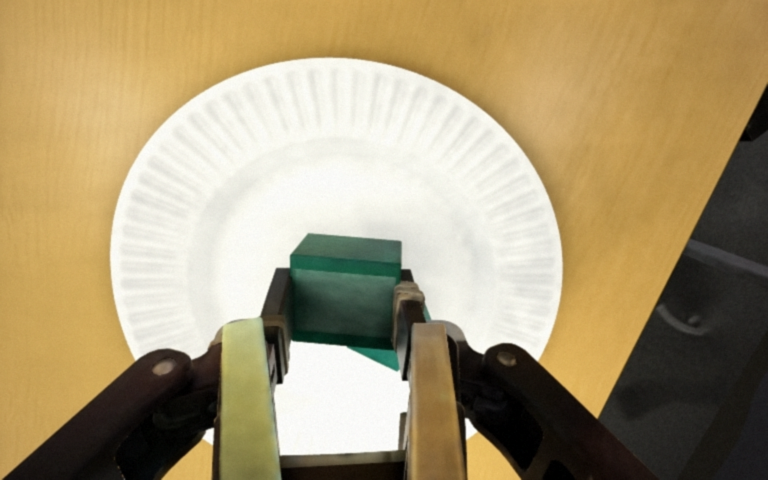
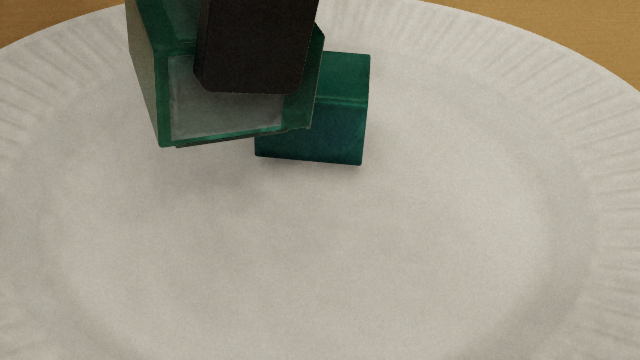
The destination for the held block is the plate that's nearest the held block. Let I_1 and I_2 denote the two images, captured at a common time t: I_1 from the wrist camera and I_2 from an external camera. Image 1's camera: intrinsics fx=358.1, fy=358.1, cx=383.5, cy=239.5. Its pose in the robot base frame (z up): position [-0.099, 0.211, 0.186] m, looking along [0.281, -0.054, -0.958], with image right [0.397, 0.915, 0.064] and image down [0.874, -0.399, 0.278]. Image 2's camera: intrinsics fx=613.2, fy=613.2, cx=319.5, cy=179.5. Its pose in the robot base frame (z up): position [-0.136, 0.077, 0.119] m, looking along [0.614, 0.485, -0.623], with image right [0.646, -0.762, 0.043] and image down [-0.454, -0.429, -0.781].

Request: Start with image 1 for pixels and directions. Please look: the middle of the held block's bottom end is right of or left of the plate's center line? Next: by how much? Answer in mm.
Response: Right, 6 mm

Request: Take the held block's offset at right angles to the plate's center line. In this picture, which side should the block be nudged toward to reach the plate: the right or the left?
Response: It should be nudged toward the left.

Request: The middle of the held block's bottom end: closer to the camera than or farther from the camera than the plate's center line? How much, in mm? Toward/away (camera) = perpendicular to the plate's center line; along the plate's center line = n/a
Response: Closer, 22 mm

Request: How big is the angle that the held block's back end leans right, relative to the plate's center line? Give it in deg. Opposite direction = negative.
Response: -6.3

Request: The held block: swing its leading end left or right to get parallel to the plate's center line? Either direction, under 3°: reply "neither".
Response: Left
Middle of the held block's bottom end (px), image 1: (353, 275)
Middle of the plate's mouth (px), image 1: (338, 296)
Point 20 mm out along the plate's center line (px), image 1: (335, 314)
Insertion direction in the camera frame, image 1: [-0.06, -0.28, 0.96]
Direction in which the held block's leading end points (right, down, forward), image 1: [0.05, -0.32, 0.94]
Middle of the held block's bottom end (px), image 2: (216, 91)
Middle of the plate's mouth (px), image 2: (303, 164)
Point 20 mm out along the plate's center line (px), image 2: (305, 104)
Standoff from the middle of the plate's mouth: 24 mm
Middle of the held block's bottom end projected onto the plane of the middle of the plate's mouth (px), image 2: (221, 165)
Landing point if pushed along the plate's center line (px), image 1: (354, 257)

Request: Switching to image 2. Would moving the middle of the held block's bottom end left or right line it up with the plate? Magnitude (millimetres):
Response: Right, 23 mm

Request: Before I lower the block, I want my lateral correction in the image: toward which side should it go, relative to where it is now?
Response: The right.
